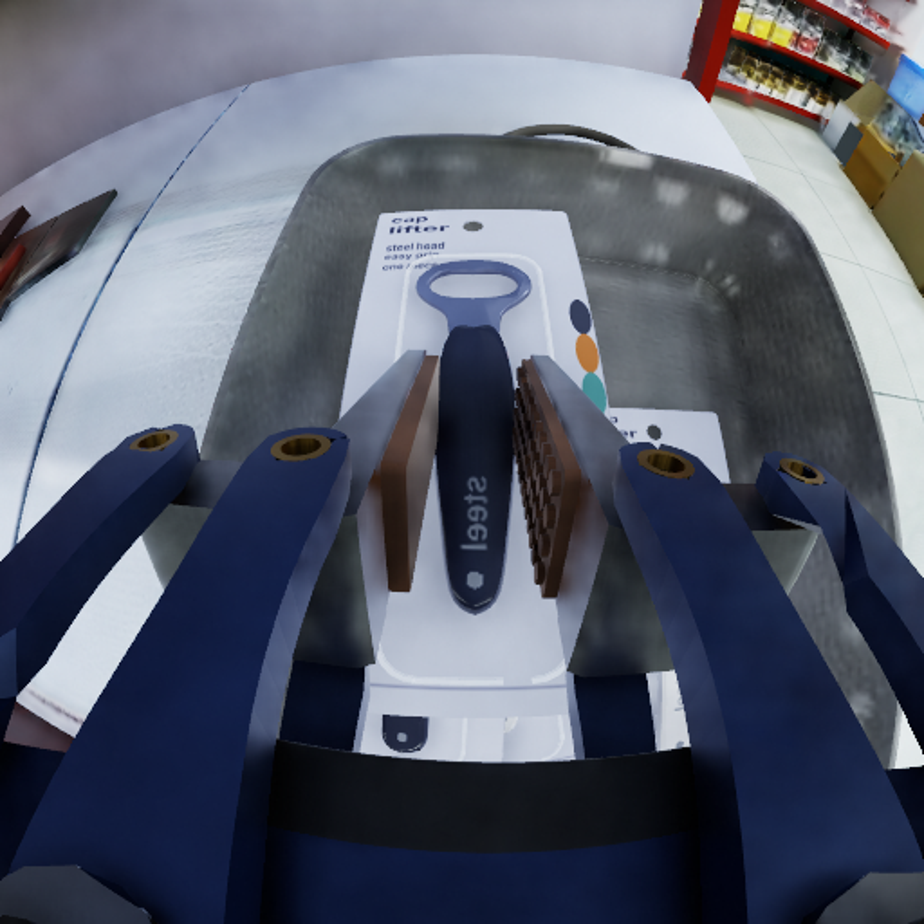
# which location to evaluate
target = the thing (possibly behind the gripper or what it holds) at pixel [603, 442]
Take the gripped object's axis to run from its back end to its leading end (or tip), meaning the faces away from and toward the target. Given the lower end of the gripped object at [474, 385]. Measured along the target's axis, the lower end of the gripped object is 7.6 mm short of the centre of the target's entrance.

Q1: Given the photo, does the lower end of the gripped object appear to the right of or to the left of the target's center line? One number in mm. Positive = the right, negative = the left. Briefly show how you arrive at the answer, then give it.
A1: Leading end at [474, 385], target at [603, 442]
Gap along the axis ≈ 7.6 mm
Pushed straight in, it lands at [474, 399]
Its miss has a component of 136.7 px to the left
Scale that way ≈ 3.66 px/mm
Offset = 136.7 / 3.66 = 37.3 mm
=> -37.3
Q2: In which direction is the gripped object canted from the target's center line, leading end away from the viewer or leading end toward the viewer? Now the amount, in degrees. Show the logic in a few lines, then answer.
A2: Leading end at [474, 385]
10 mm back along its center line: [474, 362]
If it were straight, that would be at [474, 365]
The difference has a component of 2.7 px away from the viewer
At about 3.53 px/mm, that's 2.7 / 3.53 = 0.8 mm
Its back end leans asin(0.8 / 10) = 5° that way, so its leading end points toward the viewer
=> 5° toward
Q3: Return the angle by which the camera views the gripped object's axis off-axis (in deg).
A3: 34
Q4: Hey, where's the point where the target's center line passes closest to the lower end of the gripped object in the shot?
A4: [610, 431]
